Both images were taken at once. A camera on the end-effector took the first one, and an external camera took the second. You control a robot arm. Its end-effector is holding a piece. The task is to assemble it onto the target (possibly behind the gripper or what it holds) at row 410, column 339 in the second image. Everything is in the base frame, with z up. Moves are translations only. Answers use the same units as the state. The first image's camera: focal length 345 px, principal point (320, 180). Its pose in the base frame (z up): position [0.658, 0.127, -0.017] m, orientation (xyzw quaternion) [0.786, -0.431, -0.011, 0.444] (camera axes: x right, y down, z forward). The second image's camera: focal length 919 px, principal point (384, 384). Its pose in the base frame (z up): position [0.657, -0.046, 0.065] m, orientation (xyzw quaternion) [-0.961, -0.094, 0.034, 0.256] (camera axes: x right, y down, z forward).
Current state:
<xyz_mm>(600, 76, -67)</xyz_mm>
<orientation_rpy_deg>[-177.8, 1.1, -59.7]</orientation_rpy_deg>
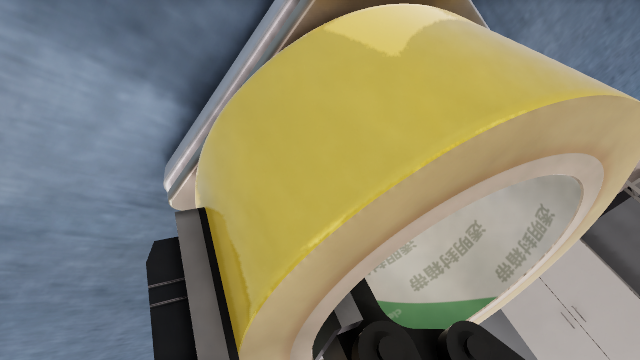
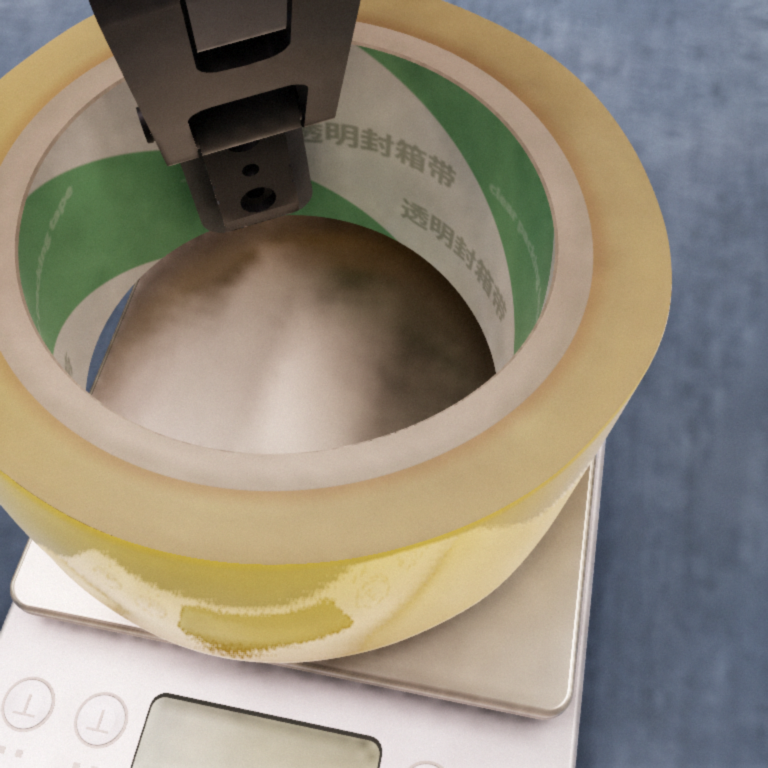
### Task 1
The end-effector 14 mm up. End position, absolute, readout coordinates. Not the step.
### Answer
(600, 76, -53)

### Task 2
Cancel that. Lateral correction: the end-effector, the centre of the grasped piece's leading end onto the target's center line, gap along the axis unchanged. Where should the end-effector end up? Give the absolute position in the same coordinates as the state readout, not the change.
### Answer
(607, 75, -67)
